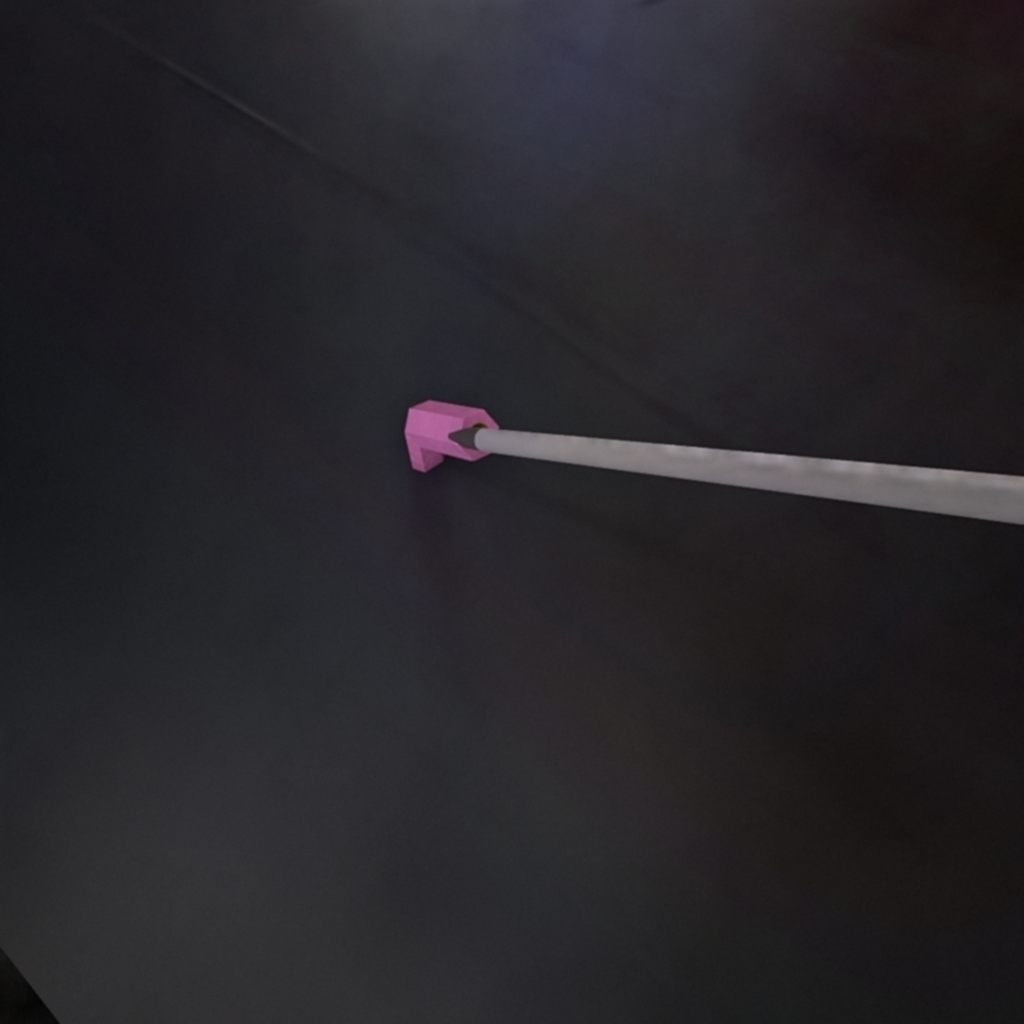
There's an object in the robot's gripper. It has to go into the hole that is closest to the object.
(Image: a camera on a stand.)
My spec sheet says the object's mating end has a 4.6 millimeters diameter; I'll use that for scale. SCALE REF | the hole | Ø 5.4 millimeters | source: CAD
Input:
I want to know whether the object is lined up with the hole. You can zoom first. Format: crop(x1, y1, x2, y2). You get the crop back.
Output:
crop(370, 350, 550, 530)
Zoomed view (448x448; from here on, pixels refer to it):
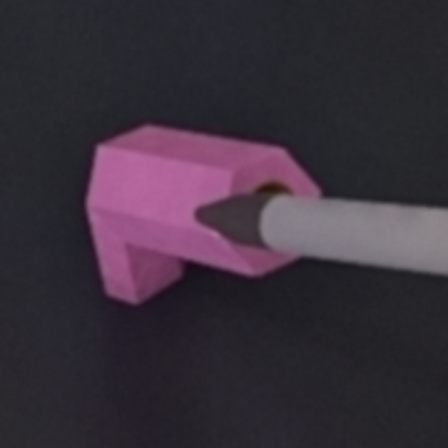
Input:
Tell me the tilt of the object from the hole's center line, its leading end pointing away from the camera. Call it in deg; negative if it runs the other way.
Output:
4
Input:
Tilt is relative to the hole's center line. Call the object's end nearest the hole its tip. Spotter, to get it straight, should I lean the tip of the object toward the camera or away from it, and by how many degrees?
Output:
Toward the camera, 4°
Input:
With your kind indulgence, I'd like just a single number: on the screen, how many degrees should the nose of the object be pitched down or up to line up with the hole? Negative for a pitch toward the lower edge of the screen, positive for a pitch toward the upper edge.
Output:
+3°
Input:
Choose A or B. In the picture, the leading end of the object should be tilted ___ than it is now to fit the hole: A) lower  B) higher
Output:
B
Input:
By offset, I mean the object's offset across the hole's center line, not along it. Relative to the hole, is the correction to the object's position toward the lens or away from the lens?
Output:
Away from the lens
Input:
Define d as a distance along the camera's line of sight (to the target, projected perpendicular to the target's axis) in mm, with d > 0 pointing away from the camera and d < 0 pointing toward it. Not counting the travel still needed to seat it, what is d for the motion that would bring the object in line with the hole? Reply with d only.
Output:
9.1
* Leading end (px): x=198, y=214
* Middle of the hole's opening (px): x=271, y=213
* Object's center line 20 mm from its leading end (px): x=330, y=228
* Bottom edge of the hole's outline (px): x=264, y=242
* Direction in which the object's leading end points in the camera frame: [-0.57, -0.14, 0.81]
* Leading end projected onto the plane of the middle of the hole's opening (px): x=184, y=210
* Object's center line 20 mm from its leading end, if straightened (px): x=339, y=246
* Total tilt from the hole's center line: 5 degrees
